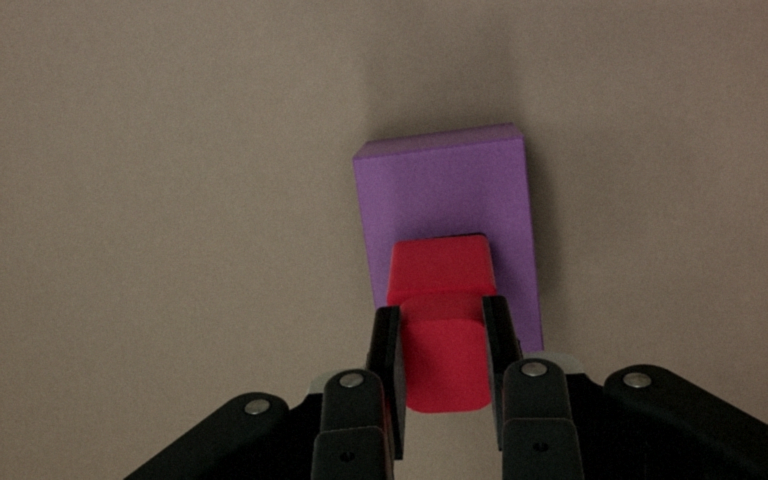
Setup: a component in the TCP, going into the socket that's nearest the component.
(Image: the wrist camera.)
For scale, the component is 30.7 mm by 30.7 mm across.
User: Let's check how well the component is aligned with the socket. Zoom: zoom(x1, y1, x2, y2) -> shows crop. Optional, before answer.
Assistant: zoom(350, 180, 630, 460)
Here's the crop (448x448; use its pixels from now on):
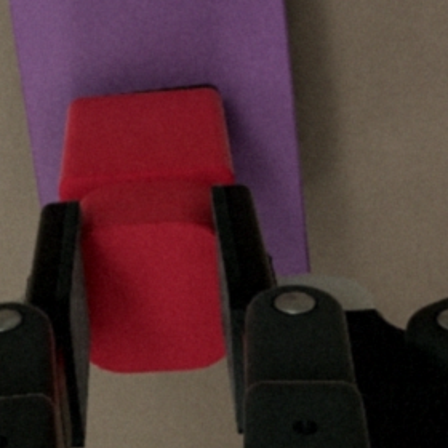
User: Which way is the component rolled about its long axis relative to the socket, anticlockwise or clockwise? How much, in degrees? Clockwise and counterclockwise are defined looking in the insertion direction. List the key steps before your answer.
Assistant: Across its leading end, its midline runs from (74, 167) to (225, 156)
Matched to the socket, that would run from (74, 170) to (224, 153)
So it's rolled about 2° clockwise
Answer: Clockwise, 2 degrees
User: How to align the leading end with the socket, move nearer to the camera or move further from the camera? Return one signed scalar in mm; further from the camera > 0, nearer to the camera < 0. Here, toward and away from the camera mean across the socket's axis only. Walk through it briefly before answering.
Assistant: Leading end at (149, 162), socket at (152, 163)
Gap along the axis ≈ 3.8 mm
Pushed straight in, it lands at (149, 156)
Its miss has a component of 7.3 px nearer to the camera
Scale that way ≈ 4.61 px/mm
Offset = 7.3 / 4.61 = 1.6 mm
Answer: 1.6
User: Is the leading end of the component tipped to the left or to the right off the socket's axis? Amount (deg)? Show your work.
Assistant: Leading end at (149, 162)
50 mm back along its center line: (152, 285)
If it were straight, that would be at (147, 258)
The difference has a component of 5.5 px to the right
At about 6.2 px/mm, that's 5.5 / 6.2 = 0.9 mm
Its tail end leans asin(0.9 / 50) = 1° that way, so its leading end points to the left
Answer: Left, 1 degree
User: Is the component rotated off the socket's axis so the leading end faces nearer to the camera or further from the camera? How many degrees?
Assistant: Nearer, 6 degrees
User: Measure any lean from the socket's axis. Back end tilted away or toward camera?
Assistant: away
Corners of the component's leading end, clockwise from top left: (66, 97), (220, 85), (229, 225), (81, 234)
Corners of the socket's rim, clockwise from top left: (66, 99), (220, 81), (236, 226), (87, 241)
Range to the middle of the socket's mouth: 23.8 cm
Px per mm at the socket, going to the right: 4.9
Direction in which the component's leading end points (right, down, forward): [0.07, -0.35, 0.94]
